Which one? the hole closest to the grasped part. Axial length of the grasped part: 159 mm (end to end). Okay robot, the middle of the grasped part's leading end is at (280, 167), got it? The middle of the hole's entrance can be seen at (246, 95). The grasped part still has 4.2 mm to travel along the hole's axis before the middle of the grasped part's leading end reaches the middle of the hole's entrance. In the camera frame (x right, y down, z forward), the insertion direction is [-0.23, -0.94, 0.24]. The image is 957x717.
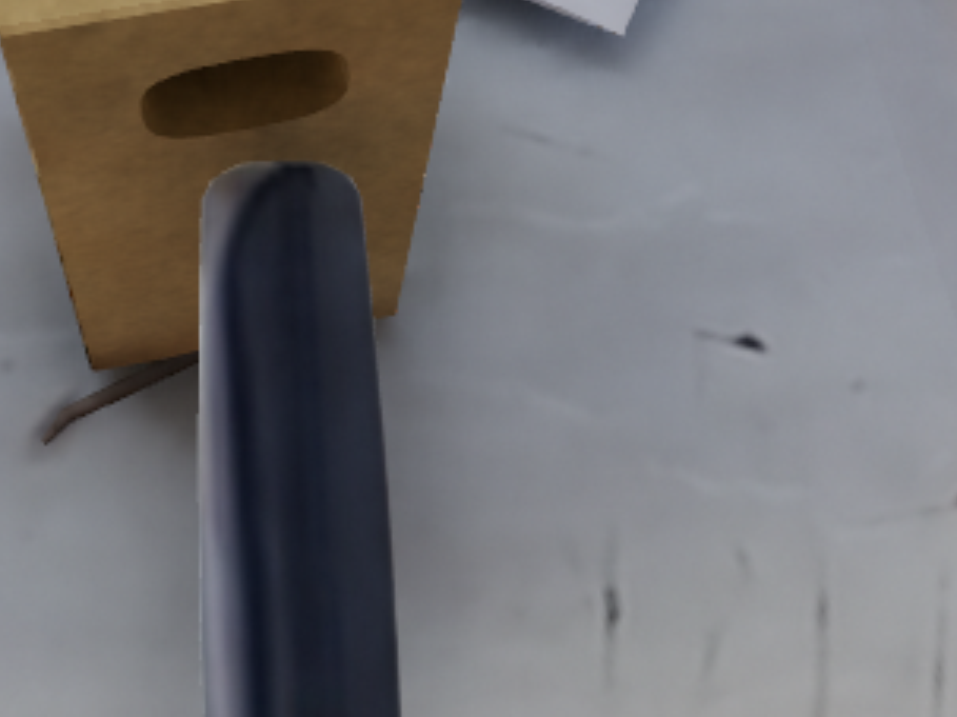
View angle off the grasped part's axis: 65°
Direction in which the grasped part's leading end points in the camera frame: [-0.05, -0.97, 0.24]
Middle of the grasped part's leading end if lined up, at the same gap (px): (257, 144)
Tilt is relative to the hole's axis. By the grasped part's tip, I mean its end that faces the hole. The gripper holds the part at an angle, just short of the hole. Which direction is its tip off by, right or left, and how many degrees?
Right, 10 degrees
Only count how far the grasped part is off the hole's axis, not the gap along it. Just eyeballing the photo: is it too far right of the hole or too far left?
It's too far right.
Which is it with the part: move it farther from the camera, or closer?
Move it closer to the camera, 4.6 mm.
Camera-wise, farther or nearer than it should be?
Farther
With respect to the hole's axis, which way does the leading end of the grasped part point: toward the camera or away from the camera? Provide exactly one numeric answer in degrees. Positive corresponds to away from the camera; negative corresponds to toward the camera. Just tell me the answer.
0
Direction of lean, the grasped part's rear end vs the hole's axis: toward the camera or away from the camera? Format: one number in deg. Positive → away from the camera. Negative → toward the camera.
0
